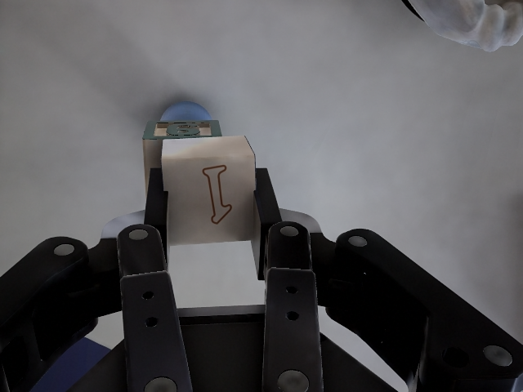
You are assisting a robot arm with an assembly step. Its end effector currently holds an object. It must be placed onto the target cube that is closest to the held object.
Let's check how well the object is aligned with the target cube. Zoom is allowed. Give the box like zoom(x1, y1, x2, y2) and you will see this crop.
zoom(110, 70, 310, 270)
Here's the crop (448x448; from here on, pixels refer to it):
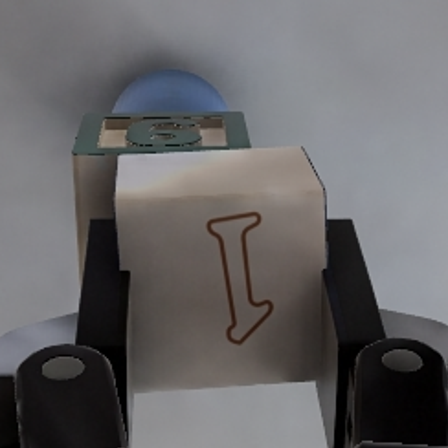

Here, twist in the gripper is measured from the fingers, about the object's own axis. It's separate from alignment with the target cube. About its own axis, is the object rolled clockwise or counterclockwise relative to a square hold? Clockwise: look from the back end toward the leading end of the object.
counterclockwise

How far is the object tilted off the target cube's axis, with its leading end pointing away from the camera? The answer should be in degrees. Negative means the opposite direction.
1

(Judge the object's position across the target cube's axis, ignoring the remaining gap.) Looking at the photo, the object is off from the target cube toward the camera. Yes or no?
Yes

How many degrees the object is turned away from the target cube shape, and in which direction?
2° counterclockwise

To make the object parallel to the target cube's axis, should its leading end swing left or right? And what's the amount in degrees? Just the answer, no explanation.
0°
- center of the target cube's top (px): [165, 238]
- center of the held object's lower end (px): [215, 236]
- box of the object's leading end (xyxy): [117, 144, 308, 325]
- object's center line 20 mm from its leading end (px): [219, 273]
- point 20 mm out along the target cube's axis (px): [163, 277]
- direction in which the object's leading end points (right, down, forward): [-0.13, -0.32, 0.94]
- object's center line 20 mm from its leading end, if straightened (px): [218, 275]
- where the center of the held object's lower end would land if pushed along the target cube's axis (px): [215, 232]
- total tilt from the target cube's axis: 1°
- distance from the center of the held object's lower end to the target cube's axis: 8.5 mm
